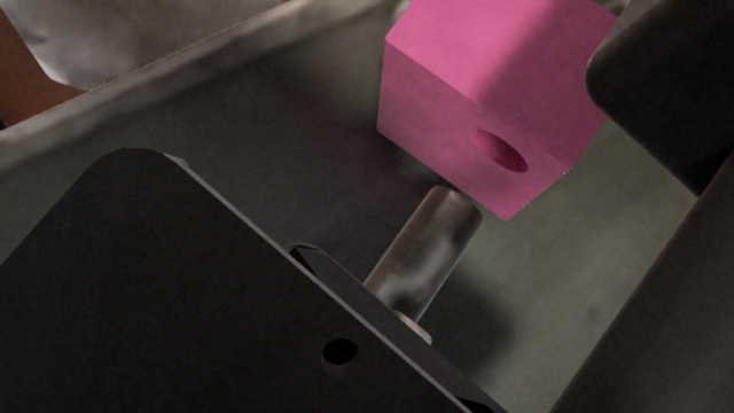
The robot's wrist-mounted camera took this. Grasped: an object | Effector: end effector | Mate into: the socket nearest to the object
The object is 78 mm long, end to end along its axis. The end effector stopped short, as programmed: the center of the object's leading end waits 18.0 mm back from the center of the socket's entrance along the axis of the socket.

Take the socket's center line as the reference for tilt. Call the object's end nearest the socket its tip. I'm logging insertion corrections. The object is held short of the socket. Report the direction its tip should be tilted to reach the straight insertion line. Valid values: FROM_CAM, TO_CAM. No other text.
TO_CAM
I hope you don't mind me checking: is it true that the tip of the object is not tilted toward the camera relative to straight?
Yes
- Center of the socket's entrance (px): (497, 150)
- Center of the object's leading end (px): (457, 205)
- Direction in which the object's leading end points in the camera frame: [0.57, -0.76, 0.32]
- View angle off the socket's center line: 72 deg
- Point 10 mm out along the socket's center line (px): (475, 181)
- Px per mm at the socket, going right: 3.9
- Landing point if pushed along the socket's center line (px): (497, 149)
